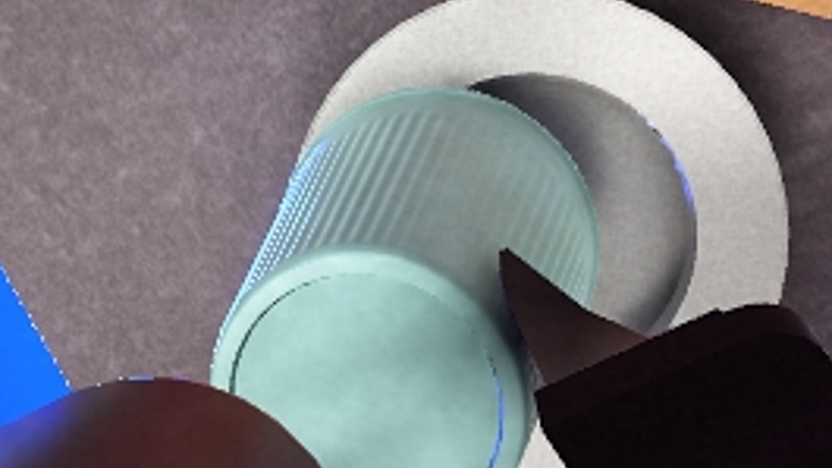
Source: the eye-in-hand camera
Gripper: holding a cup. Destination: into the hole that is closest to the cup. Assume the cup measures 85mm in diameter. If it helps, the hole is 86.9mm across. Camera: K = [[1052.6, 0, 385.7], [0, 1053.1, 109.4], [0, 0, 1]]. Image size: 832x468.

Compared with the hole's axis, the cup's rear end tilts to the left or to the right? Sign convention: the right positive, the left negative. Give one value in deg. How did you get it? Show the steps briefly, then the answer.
Leading end at [436, 244]
50 mm back along its center line: [410, 303]
If it were straight, that would be at [418, 287]
The difference has a component of 8.4 px to the left
At about 4.54 px/mm, that's 8.4 / 4.54 = 1.9 mm
Its rear end leans asin(1.9 / 50) = 2° that way, so its leading end points to the right
So: -2
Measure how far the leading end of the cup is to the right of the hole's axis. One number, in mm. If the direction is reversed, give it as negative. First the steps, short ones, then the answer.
Leading end at [436, 244], hole at [530, 235]
Gap along the axis ≈ 6.0 mm
Pushed straight in, it lands at [438, 240]
Its miss has a component of 92.7 px to the left
Scale that way ≈ 3.72 px/mm
Offset = 92.7 / 3.72 = 24.9 mm
So: -24.9
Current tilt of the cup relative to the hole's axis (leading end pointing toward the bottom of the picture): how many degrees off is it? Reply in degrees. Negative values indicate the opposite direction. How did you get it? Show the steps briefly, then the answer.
Leading end at [436, 244]
50 mm back along its center line: [410, 303]
If it were straight, that would be at [418, 287]
The difference has a component of 16.1 px toward the bottom of the picture
At about 4.5 px/mm, that's 16.1 / 4.5 = 3.6 mm
Its rear end leans asin(3.6 / 50) = 4° that way, so its leading end points toward the top of the picture
So: -4
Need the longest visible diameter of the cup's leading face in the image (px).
321 px
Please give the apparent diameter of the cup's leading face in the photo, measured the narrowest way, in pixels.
306 px
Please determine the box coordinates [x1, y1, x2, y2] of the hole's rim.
[370, 73, 697, 393]
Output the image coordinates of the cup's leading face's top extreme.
[435, 85]
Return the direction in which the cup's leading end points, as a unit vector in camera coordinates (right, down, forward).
[0.16, -0.13, 0.98]
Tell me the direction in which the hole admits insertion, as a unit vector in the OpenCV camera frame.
[0.13, -0.06, 0.99]
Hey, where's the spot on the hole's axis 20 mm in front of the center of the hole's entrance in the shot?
[531, 249]
